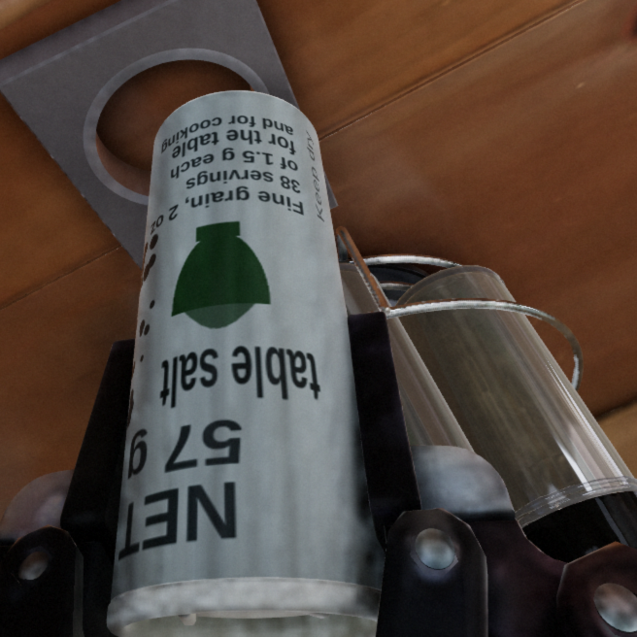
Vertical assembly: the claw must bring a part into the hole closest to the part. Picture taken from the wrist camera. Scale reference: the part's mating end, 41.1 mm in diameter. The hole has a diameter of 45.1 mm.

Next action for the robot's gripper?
Tilt the part's rear end 15° right and 5° toward the camera, pivoting on its leading end. Shift the part 12 mm left. Then push it straight in.
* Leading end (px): (236, 149)
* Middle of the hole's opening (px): (181, 134)
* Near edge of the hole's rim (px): (154, 65)
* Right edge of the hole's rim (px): (261, 106)
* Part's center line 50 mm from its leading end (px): (241, 335)
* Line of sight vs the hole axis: 37°
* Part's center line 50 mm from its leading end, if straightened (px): (300, 307)
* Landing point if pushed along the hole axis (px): (223, 119)
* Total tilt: 16°
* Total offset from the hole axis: 12 mm
